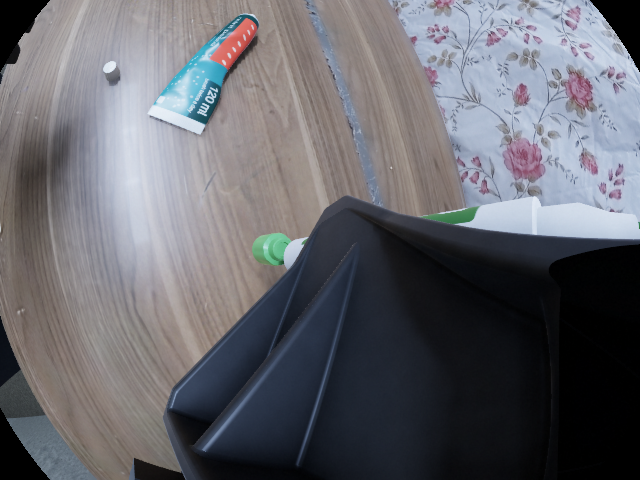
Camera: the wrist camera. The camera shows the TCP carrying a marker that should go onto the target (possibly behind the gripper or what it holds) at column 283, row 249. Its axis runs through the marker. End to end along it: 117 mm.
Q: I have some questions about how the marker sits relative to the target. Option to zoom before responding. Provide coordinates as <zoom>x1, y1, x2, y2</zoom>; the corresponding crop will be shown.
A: <zoom>260, 210, 360, 310</zoom>
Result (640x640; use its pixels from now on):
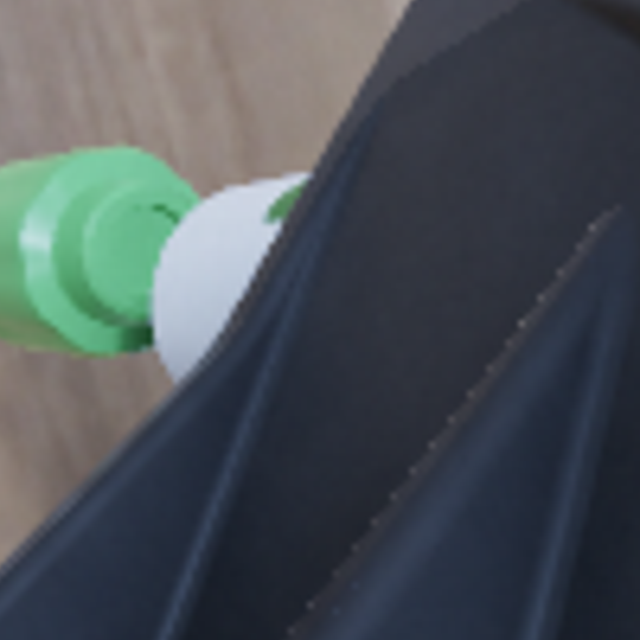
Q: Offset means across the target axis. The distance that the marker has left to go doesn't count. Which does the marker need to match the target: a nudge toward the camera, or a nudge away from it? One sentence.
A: It needs a nudge toward the camera.
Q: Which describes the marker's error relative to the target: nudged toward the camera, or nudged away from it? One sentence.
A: It's nudged away from the camera.
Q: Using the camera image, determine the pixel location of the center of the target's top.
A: [150, 250]
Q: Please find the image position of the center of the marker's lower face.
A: [261, 307]
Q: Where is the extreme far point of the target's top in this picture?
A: [214, 251]
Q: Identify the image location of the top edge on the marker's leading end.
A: [260, 184]
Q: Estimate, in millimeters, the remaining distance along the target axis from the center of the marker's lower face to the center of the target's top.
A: 11.3 mm
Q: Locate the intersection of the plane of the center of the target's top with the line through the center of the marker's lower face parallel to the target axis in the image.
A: [197, 304]
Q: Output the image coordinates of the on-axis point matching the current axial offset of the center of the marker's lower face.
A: [210, 248]
